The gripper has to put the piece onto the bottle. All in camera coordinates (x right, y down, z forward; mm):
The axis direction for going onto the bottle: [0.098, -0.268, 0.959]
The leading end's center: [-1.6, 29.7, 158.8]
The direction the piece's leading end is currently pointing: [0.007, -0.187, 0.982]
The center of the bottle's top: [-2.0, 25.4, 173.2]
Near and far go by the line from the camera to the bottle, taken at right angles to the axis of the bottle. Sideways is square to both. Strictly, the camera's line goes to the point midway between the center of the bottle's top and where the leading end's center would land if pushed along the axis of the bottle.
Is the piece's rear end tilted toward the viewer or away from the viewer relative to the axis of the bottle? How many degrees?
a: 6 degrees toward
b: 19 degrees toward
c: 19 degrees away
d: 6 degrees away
a
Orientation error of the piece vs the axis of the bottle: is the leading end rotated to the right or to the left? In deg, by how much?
4 degrees left
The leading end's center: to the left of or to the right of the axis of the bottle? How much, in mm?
2 mm right
